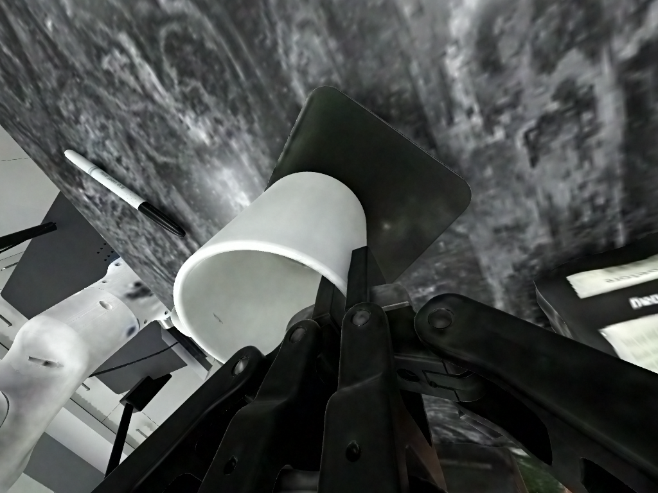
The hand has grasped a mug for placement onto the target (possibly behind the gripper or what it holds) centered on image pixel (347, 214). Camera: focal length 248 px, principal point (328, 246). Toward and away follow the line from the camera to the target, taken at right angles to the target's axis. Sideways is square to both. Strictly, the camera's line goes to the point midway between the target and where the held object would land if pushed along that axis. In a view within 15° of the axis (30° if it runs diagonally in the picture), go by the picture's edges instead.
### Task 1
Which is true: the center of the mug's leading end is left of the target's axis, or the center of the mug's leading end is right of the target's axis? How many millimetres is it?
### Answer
Left, 18.2 mm
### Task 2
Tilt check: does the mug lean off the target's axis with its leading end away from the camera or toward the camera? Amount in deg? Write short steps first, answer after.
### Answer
Leading end at (312, 225)
50 mm back along its center line: (295, 263)
If it were straight, that would be at (287, 258)
The difference has a component of 0.5 px away from the camera
At about 1.4 px/mm, that's 0.5 / 1.4 = 0.4 mm
Its tail end leans asin(0.4 / 50) = 0° that way
Answer: 0°
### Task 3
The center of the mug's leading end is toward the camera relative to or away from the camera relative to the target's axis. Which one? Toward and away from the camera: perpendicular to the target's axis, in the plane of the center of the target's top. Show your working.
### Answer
Leading end at (312, 225), target at (347, 214)
Gap along the axis ≈ 11.2 mm
Pushed straight on, it lands at (316, 219)
Its miss has a component of 20.4 px away from the camera
Scale that way ≈ 1.2 px/mm
Offset = 20.4 / 1.2 = 17.0 mm
Answer: Away
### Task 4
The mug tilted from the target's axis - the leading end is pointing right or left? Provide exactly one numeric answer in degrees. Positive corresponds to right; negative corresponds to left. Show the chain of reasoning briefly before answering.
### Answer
Leading end at (312, 225)
50 mm back along its center line: (295, 263)
If it were straight, that would be at (287, 258)
The difference has a component of 9.4 px right
At about 1.76 px/mm, that's 9.4 / 1.76 = 5.3 mm
Its tail end leans asin(5.3 / 50) = 6° that way, so its leading end points left
Answer: -6
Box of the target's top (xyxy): [245, 74, 484, 309]
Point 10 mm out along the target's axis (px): (344, 219)
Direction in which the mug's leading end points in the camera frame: [0.13, -0.51, 0.85]
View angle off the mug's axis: 29°
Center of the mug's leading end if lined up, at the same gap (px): (344, 220)
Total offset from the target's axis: 25.0 mm
